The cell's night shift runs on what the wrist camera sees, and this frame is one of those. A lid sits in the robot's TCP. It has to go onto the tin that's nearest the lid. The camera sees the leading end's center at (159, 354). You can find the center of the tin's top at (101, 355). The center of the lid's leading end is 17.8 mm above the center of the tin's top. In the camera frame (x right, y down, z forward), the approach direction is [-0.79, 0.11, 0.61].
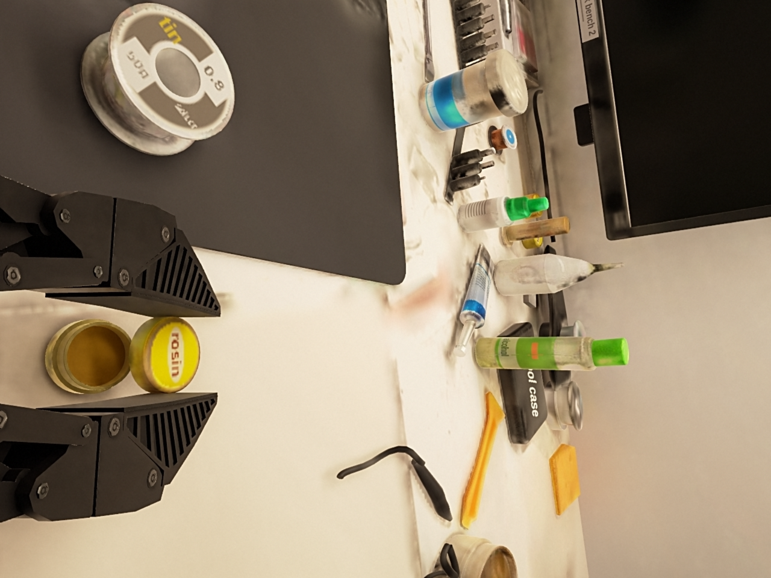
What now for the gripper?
Swing the lid's back end 17 degrees closer to the camera, pivoting on its leading end. Move the lid 1 mm up in the image and 14 mm closer to the camera. Then guide it straight on.
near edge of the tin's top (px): (63, 357)
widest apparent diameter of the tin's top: 72 px
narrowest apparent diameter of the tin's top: 67 px
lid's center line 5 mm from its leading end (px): (169, 354)
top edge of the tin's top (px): (101, 321)
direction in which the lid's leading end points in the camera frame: [-0.94, 0.06, 0.35]
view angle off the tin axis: 23 degrees
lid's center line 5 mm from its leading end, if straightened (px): (166, 354)
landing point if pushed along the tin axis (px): (137, 356)
